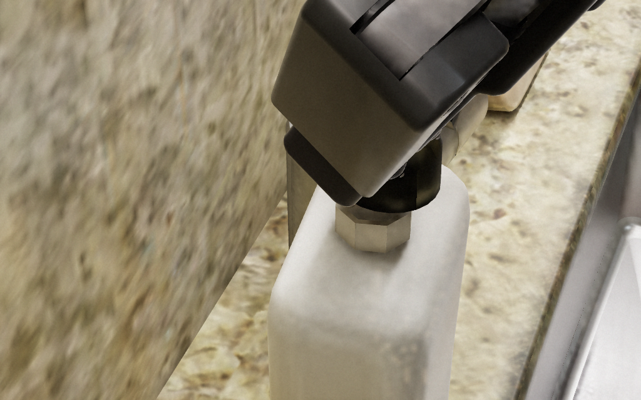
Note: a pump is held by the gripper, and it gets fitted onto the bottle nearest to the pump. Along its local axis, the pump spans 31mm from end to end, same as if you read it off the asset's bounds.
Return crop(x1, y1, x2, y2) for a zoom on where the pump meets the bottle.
crop(280, 100, 470, 290)
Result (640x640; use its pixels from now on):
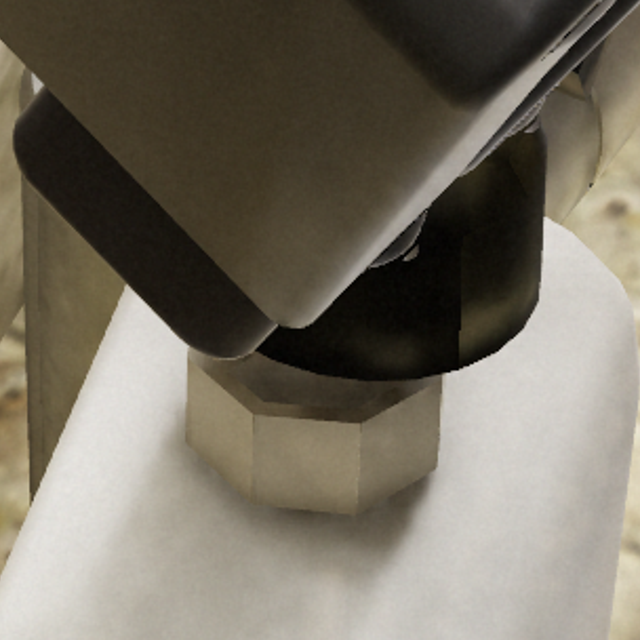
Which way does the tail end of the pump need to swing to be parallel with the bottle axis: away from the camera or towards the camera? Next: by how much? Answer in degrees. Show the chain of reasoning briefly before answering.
If it were straight, the pump would be seen about 48° from end-on
It's seen about 49° from end-on
Its tail end leans 49 - 48 = 1° away from the camera, so its lower end points towards the camera
Answer: towards, 1°
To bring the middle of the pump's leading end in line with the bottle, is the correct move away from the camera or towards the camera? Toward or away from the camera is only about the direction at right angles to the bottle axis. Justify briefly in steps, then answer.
Lower end at (360, 271), bottle at (319, 331)
Gap along the axis ≈ 7.0 mm
Pushed straight on, it lands at (357, 344)
Its miss has a component of 10.8 px towards the camera
Scale that way ≈ 9.36 px/mm
Offset = 10.8 / 9.36 = 1.2 mm
Answer: away
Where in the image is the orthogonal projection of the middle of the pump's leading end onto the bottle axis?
(322, 259)
